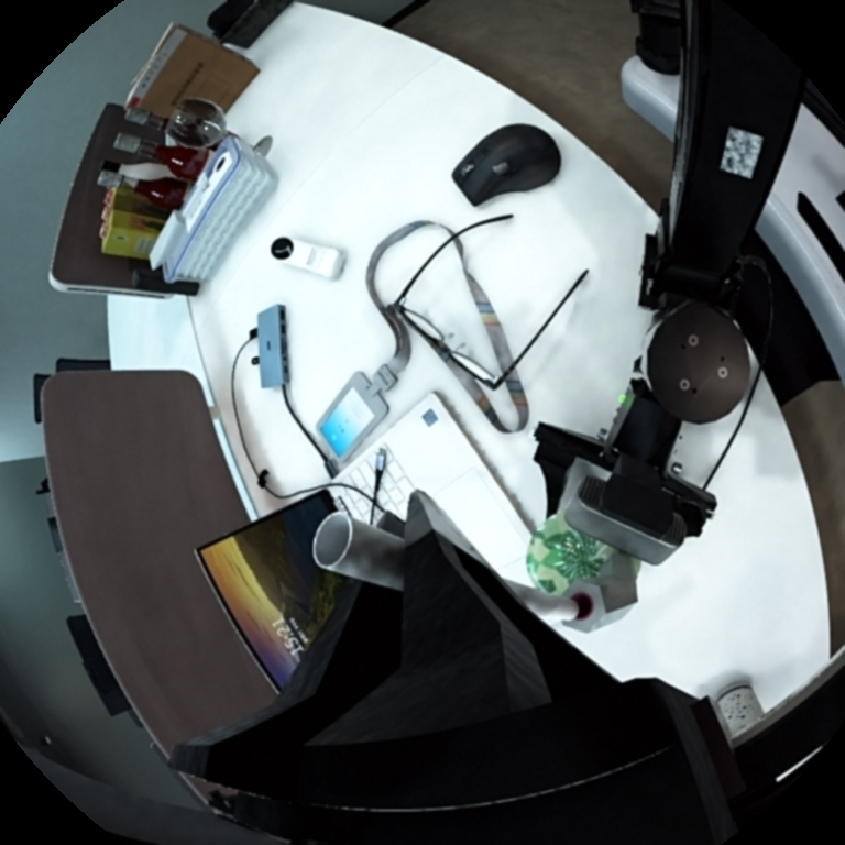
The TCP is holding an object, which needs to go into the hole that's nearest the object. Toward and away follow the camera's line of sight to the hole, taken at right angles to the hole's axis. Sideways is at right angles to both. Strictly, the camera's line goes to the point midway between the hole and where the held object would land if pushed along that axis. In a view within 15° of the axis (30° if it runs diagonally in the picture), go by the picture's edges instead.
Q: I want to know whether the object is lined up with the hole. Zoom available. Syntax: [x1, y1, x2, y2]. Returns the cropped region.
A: [490, 540, 610, 660]
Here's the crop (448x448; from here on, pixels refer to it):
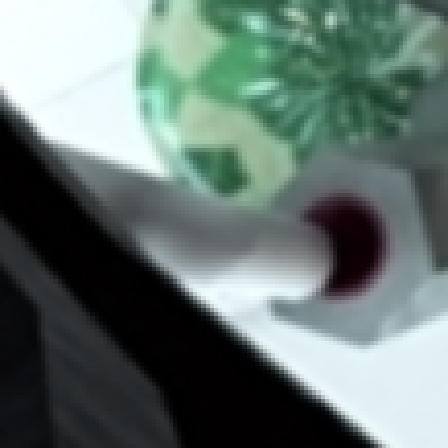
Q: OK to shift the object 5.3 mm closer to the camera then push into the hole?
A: No. Tilt the object's back end 7° down in the image and 13° farther from the camera, pivoting on its leading end. Then make that move, and guide it straight in.
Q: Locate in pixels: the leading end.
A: x=296, y=260
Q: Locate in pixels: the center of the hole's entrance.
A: x=340, y=247
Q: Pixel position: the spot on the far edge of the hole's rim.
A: x=301, y=256
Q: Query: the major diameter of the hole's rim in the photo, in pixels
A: 88
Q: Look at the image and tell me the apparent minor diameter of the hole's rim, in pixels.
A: 79
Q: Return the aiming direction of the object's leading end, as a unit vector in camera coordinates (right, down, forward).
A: [0.61, 0.50, 0.62]
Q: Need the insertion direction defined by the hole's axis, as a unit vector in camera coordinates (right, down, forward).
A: [0.77, 0.30, 0.56]
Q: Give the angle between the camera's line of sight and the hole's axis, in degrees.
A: 26
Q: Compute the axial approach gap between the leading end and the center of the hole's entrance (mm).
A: 3.9
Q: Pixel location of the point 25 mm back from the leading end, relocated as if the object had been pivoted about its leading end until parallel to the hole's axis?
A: x=204, y=279
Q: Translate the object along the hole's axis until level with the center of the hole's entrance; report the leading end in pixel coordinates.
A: x=308, y=257
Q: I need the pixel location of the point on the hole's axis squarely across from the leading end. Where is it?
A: x=328, y=250
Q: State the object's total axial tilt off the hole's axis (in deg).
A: 15
